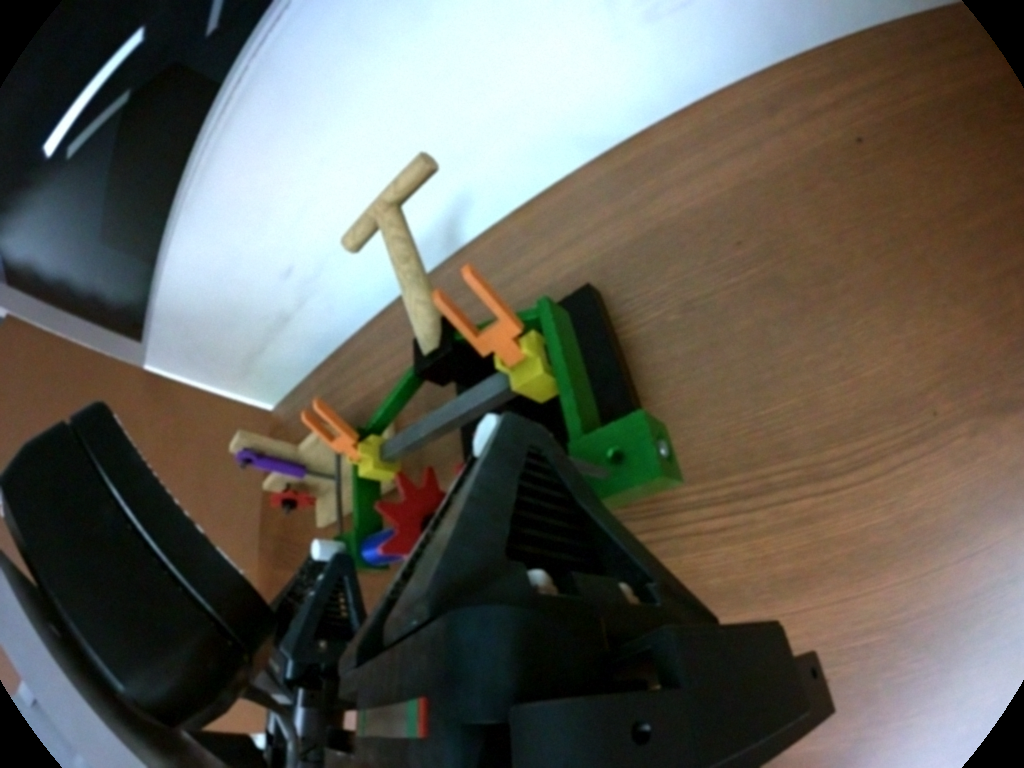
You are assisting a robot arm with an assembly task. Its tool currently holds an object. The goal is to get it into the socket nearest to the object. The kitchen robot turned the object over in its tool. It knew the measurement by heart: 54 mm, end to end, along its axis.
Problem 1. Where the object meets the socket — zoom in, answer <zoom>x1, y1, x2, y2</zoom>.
<zoom>550, 430, 660, 540</zoom>
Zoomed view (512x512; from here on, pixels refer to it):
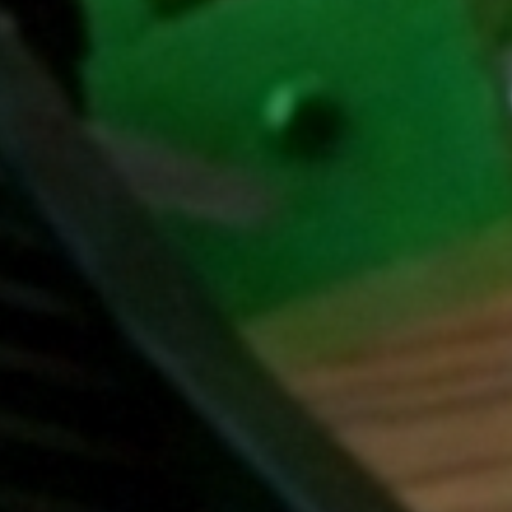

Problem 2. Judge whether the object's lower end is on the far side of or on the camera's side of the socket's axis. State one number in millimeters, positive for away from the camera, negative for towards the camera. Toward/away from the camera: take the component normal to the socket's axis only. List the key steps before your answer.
Leading end at [279, 209], socket at [308, 124]
Gap along the axis ≈ 3.9 mm
Pushed straight in, it lands at [300, 214]
Its miss has a component of 20.1 px towards the camera
Scale that way ≈ 10.57 px/mm
Offset = 20.1 / 10.57 = 1.9 mm
Answer: -1.9

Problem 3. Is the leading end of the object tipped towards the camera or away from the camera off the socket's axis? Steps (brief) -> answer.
Leading end at [279, 209]
10 mm back along its center line: [189, 182]
If it were straight, that would be at [221, 194]
The difference has a component of 38.7 px away from the camera
At about 11.11 px/mm, that's 38.7 / 11.11 = 3.5 mm
Its back end leans asin(3.5 / 10) = 20° that way, so its leading end points towards the camera
Answer: towards
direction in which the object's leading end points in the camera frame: [0.84, 0.34, 0.42]
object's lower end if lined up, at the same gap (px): [287, 117]
